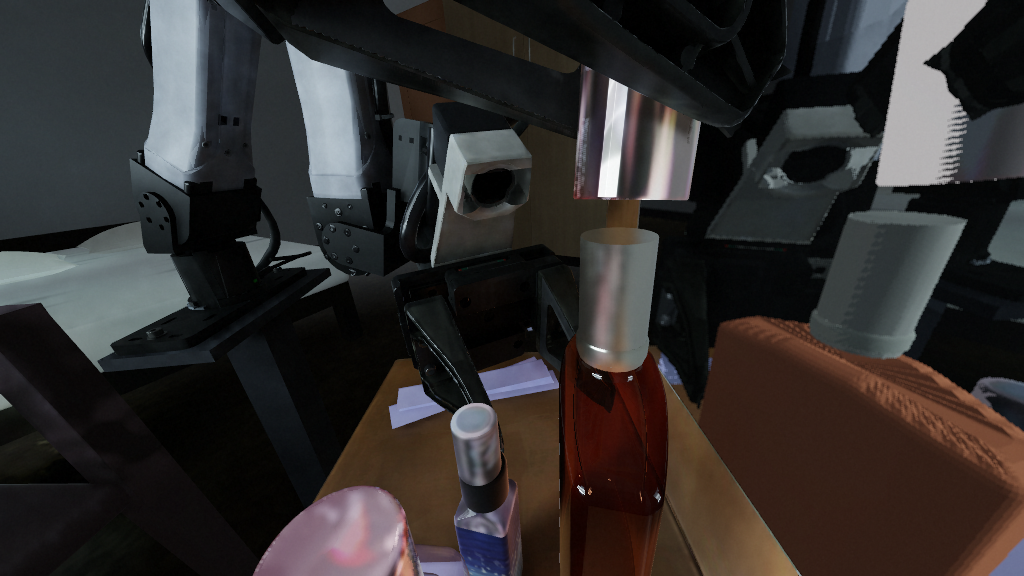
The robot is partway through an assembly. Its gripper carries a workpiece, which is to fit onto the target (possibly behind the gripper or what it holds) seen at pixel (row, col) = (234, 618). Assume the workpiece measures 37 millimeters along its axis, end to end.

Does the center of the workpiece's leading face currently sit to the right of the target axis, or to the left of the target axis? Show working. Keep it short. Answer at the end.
Leading end at (627, 199), target at (618, 234)
Gap along the axis ≈ 9.1 mm
Pushed straight on, it lands at (624, 241)
Its miss has a component of 6.8 px right
Scale that way ≈ 4.53 px/mm
Offset = 6.8 / 4.53 = 1.5 mm
So: Right
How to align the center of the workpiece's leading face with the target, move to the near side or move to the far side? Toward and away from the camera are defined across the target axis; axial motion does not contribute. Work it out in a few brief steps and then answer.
Leading end at (627, 199), target at (618, 234)
Gap along the axis ≈ 9.1 mm
Pushed straight on, it lands at (624, 241)
Its miss has a component of 6.6 px to the near side
Scale that way ≈ 1.08 px/mm
Offset = 6.6 / 1.08 = 6.1 mm
So: Far side
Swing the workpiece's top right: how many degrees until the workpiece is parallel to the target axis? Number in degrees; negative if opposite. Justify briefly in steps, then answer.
Leading end at (627, 199)
10 mm back along its center line: (633, 148)
If it were straight, that would be at (631, 148)
The difference has a component of 1.6 px right
At about 5.3 px/mm, that's 1.6 / 5.3 = 0.3 mm
Its top leans asin(0.3 / 10) = 2° that way, so its leading end points left
So: -2
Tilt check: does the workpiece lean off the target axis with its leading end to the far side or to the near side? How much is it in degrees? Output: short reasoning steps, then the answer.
If it were straight, the workpiece would be seen about 82° from end-on
It's seen about 90° from end-on
Its top leans 90 - 82 = 8° to the far side, so its leading end points to the near side
So: Near side, 8°
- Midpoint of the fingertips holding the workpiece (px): (679, 113)
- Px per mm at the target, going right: 4.3
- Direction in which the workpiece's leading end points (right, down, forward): [-0.01, 0.96, 0.27]
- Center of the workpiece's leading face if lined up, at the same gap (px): (620, 196)
